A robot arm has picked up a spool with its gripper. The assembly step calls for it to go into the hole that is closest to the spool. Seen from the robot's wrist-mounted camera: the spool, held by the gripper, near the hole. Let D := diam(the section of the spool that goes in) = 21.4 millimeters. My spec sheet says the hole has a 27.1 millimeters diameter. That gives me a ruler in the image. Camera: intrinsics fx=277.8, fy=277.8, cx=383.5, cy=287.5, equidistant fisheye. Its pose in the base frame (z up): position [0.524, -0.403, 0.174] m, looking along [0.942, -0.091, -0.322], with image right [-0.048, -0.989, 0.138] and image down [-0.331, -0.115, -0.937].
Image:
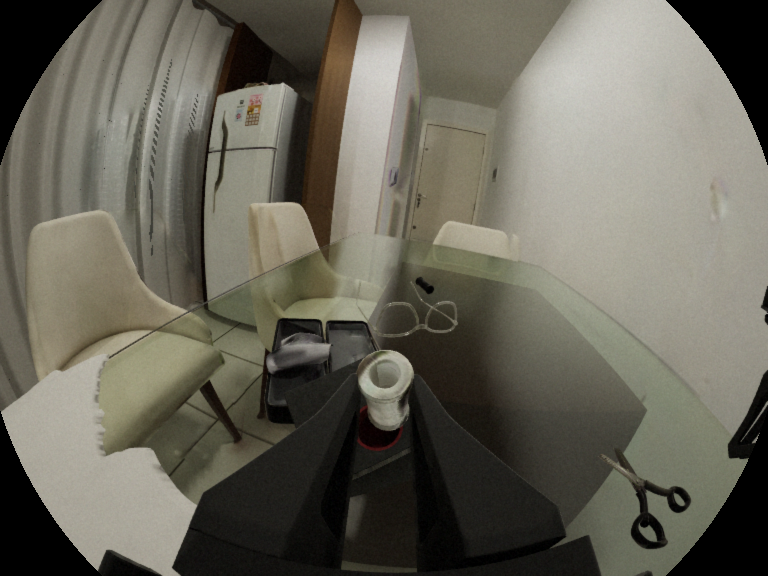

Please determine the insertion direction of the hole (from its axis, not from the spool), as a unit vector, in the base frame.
[0.49, -0.19, -0.85]
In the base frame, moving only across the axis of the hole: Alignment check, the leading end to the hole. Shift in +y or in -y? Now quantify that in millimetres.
7.4 mm +y
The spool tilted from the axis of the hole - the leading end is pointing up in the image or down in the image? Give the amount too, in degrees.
1° down
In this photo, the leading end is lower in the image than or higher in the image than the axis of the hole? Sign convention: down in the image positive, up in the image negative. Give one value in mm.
-2.8
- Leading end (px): (388, 411)
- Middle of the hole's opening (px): (377, 426)
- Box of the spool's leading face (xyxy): [368, 392, 409, 431]
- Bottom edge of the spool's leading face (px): (388, 431)
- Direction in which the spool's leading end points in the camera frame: [0.05, 0.66, 0.75]
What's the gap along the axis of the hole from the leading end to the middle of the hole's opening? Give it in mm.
Unclear from nearly end-on: about 19 to 37 mm. A look from the side would settle it.
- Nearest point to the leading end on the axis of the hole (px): (373, 416)
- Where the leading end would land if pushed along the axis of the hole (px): (390, 421)
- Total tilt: 1°
